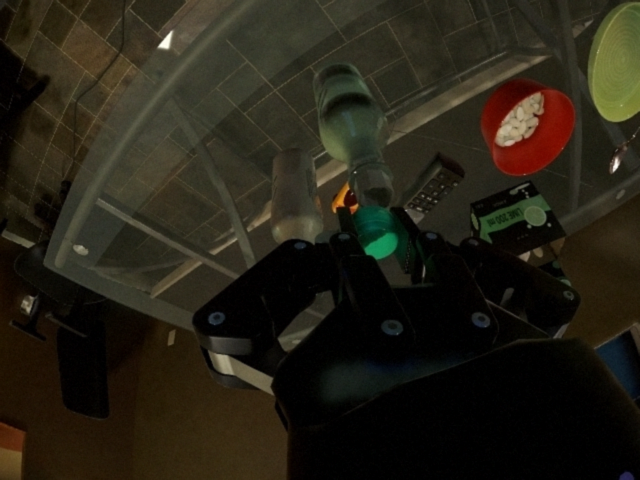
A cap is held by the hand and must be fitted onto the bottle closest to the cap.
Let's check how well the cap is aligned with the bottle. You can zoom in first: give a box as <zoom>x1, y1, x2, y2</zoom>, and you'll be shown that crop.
<zoom>310, 160, 410, 260</zoom>
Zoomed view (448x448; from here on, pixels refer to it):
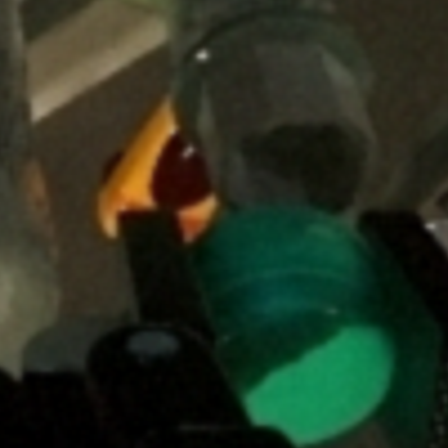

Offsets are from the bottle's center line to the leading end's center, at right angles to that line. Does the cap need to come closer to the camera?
Yes.

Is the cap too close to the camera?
No.

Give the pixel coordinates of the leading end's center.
[270, 281]

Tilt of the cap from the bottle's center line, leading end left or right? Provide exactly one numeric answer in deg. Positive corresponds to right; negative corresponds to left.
2

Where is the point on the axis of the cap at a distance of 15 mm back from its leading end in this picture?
[287, 374]

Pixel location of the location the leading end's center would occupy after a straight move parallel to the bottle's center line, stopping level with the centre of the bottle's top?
[259, 237]

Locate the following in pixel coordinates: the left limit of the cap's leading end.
[168, 306]

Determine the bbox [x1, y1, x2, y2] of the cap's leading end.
[165, 202, 373, 352]

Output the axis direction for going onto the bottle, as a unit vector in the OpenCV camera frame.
[-0.09, -0.79, 0.61]

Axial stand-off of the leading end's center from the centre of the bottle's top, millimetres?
7 mm

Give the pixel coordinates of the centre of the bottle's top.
[297, 173]

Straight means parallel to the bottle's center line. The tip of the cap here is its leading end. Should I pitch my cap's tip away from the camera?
No.
